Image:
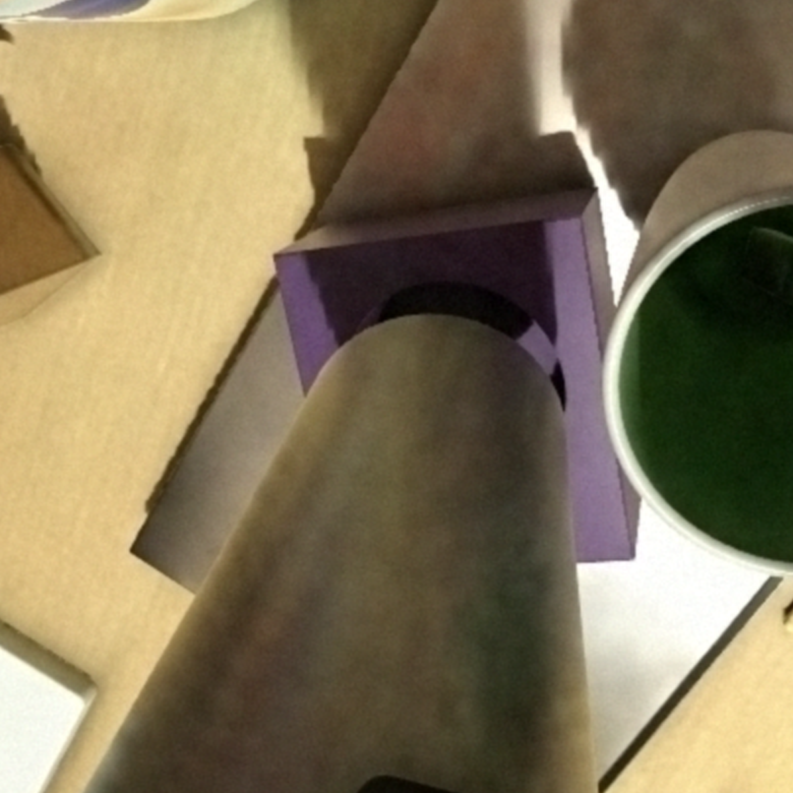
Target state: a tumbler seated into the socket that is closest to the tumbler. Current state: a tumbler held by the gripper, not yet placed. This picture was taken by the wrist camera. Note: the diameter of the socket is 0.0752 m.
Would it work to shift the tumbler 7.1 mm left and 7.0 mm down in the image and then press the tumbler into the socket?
Not yet. Tilt the tumbler's rear end 9° left and 4° up in the image, pivoting on its leading end. Then make that move, and slide it straight in.
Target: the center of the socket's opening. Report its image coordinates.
[452, 391]
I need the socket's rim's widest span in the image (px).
229 px
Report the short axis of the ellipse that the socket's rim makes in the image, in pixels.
208 px
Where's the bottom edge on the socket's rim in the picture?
[454, 496]
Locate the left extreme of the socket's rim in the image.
[342, 385]
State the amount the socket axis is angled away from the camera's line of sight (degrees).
26°
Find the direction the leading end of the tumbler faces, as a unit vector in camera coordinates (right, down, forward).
[0.01, -0.32, 0.95]
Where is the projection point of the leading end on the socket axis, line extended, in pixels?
[412, 452]
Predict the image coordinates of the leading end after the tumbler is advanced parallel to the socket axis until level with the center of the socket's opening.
[473, 372]
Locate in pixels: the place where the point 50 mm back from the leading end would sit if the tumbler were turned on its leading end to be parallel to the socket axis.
[379, 521]
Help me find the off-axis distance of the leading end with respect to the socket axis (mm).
10.0 mm
